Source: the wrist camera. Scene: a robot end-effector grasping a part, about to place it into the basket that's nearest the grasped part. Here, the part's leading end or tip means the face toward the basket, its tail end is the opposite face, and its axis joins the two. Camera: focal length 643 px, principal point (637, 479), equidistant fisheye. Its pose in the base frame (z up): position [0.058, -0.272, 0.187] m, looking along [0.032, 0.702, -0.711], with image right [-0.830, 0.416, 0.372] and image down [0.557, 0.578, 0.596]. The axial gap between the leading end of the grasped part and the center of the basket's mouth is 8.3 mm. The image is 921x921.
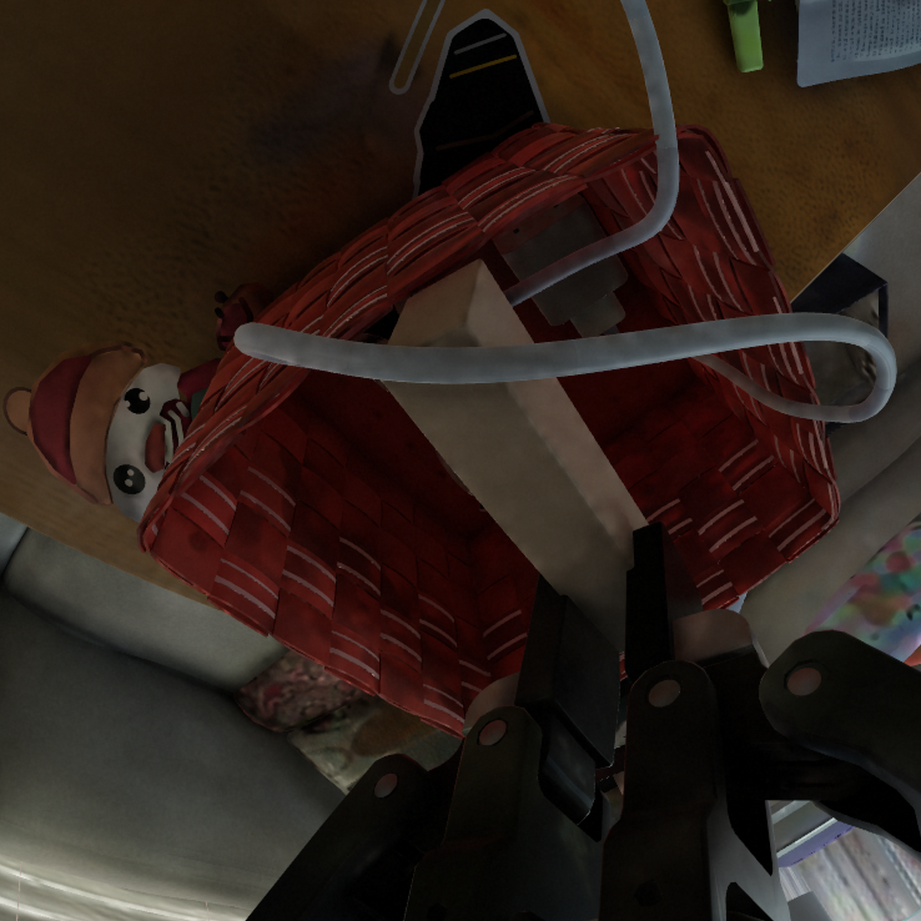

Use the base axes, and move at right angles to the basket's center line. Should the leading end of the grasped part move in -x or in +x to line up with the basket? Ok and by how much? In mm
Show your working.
Move right ≈ -6.6 mm, along [-0.98, 0.22, 0.00]
Move away from the camera ≈ 26.8 mm, along [0.22, 0.98, 0.00]
x: -6.6 × -0.98 + 26.8 × 0.22 = 12.4 mm
=> +x, 12.4 mm
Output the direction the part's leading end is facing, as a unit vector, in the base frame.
[-0.23, 0.12, -0.97]
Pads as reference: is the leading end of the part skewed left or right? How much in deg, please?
left, 2°
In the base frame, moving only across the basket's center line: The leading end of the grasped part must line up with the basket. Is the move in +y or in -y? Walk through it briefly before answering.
Move right ≈ -6.6 mm, along [-0.98, 0.22, 0.00]
Move away from the camera ≈ 26.8 mm, along [0.22, 0.98, 0.00]
y: -6.6 × 0.22 + 26.8 × 0.98 = 24.8 mm
=> +y
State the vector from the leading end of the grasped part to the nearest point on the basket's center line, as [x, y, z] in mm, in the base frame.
[12.3, 24.7, 0.0]
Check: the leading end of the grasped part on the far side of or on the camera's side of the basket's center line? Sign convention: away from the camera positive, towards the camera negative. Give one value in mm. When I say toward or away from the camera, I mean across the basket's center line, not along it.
-26.8
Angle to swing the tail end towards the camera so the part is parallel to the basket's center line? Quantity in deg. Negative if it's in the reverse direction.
-4
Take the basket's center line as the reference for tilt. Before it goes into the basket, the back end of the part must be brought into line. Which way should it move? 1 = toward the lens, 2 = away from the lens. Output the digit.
2
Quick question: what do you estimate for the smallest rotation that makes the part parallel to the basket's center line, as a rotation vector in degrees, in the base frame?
[-7, -13, 0]
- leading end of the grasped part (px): (551, 439)
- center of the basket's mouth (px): (552, 517)
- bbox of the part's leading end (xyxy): [405, 256, 662, 568]
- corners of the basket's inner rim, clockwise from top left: (147, 518), (679, 114), (835, 510), (492, 731)
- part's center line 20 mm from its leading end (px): (553, 510)
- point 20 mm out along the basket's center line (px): (579, 579)
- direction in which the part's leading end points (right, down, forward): [-0.12, -0.63, 0.76]
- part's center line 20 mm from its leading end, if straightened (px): (584, 505)
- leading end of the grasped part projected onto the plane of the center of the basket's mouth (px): (540, 416)
